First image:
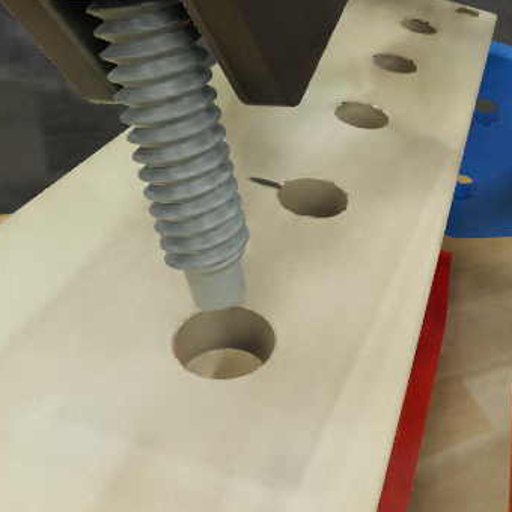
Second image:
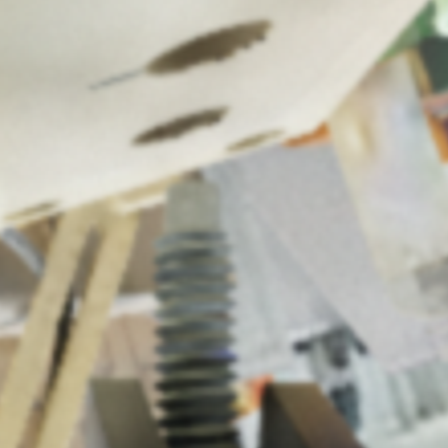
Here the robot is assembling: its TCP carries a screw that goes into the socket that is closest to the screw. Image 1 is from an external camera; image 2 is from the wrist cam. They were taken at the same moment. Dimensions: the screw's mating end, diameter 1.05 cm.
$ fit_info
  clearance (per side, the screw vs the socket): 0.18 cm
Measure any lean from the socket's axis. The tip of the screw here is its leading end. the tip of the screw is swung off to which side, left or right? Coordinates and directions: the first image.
right
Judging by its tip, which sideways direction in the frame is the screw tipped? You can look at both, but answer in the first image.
Right
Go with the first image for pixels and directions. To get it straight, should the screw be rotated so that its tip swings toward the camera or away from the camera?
Away from the camera
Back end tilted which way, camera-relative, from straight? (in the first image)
Away from the camera.
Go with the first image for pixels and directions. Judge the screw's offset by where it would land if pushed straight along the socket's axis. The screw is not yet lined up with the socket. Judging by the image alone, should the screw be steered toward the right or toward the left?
Toward the right
